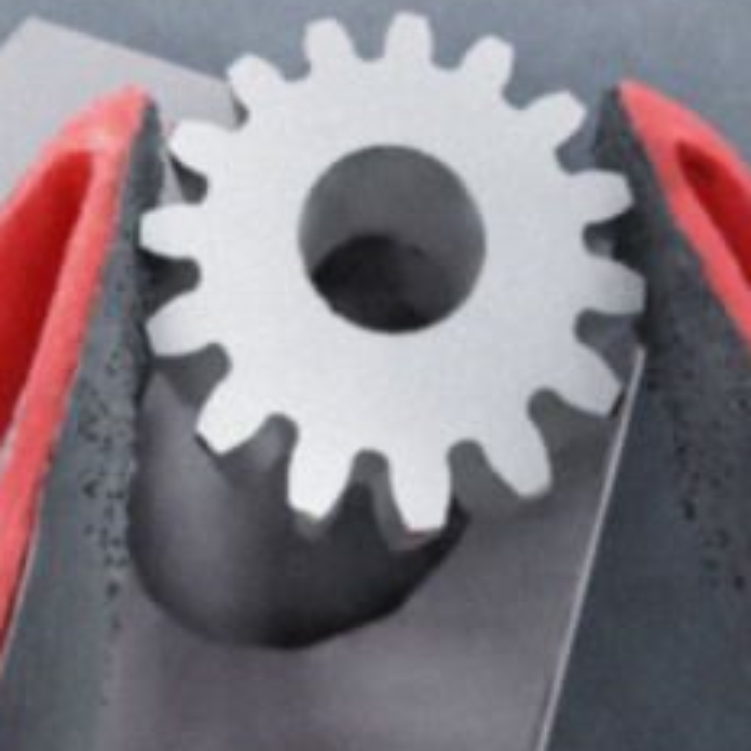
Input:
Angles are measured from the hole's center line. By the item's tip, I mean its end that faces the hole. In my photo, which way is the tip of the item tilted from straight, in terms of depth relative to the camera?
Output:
Away from the camera
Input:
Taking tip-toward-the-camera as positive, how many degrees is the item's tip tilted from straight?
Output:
-15 degrees
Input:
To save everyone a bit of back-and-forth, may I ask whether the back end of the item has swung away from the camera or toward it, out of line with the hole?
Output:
Toward
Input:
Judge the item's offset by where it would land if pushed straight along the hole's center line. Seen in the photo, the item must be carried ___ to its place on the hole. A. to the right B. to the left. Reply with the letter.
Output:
B
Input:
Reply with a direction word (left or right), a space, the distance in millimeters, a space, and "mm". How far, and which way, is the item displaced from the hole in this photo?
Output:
right 11 mm
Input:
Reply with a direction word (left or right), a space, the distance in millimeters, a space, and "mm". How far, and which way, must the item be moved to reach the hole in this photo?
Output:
left 11 mm
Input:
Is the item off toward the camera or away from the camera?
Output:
away from the camera
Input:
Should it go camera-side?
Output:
Yes.
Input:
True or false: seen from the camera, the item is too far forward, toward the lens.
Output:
False
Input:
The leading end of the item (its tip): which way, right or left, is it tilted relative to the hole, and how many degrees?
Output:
Left, 4°
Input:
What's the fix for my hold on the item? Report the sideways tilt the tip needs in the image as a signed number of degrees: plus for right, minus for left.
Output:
4°
